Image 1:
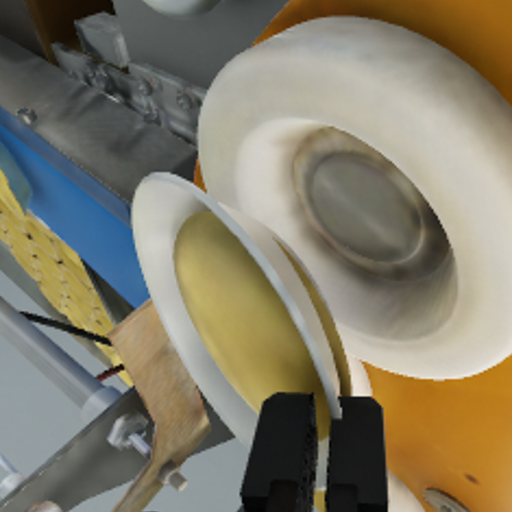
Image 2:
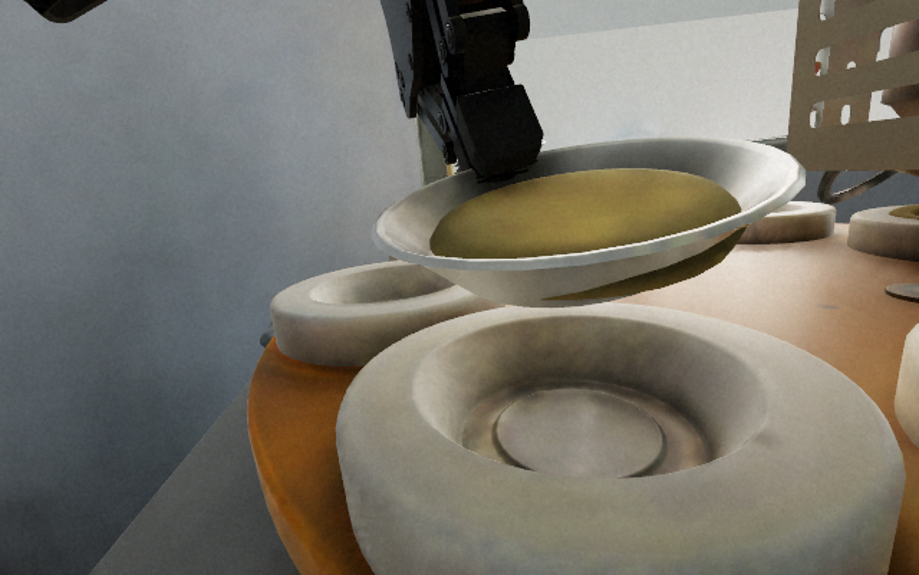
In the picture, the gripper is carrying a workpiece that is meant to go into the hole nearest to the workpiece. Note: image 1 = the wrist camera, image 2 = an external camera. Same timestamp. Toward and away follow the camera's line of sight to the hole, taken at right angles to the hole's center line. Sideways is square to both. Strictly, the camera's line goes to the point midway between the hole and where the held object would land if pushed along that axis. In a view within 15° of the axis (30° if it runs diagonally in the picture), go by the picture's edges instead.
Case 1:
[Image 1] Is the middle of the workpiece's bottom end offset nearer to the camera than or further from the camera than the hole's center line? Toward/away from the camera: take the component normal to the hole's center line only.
Nearer
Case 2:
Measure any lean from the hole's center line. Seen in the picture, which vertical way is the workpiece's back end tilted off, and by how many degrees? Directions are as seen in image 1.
Up, 12°
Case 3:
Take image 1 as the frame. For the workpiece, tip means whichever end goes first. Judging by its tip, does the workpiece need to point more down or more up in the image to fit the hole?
up
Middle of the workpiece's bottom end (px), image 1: (271, 306)
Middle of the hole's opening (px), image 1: (334, 242)
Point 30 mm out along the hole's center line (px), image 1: (259, 315)
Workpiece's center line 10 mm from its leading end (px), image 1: (236, 327)
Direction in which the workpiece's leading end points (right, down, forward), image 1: [0.72, -0.40, 0.57]
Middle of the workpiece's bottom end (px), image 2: (566, 252)
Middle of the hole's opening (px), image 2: (574, 368)
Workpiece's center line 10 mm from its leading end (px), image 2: (562, 206)
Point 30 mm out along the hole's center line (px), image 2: (569, 235)
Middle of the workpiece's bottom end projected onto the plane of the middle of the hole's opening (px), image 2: (571, 367)
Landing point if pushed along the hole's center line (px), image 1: (336, 242)
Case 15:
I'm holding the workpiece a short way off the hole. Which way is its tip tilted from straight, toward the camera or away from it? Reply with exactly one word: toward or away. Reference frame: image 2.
away
